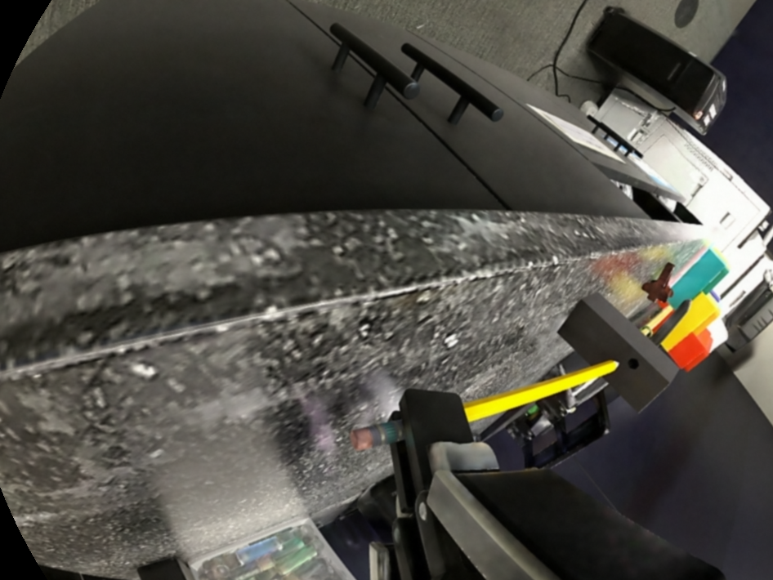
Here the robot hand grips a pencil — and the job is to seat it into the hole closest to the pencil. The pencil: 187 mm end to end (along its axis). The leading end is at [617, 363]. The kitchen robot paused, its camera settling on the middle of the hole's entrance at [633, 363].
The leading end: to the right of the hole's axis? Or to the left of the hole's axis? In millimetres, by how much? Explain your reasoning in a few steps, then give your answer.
Leading end at [617, 363], hole at [633, 363]
Gap along the axis ≈ 4.2 mm
Pushed straight in, it lands at [620, 361]
Its miss has a component of 13.4 px left
Scale that way ≈ 1.36 px/mm
Offset = 13.4 / 1.36 = 9.9 mm
So: 9.9 mm left

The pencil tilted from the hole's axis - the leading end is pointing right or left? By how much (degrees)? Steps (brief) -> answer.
Leading end at [617, 363]
50 mm back along its center line: [582, 376]
If it were straight, that would be at [586, 390]
The difference has a component of 6.0 px left
At about 1.59 px/mm, that's 6.0 / 1.59 = 3.8 mm
Its back end leans asin(3.8 / 50) = 4° that way, so its leading end points right
So: 4° right

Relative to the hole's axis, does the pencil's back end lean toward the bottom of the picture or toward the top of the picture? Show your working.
Leading end at [617, 363]
50 mm back along its center line: [582, 376]
If it were straight, that would be at [586, 390]
The difference has a component of 12.6 px toward the top of the picture
At about 1.56 px/mm, that's 12.6 / 1.56 = 8.1 mm
Its back end leans asin(8.1 / 50) = 9° that way, so its leading end points toward the bottom of the picture
So: up

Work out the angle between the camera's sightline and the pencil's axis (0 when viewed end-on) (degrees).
26

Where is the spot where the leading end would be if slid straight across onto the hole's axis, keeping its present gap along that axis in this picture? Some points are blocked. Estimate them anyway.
[631, 365]

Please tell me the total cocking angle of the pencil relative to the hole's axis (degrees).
10
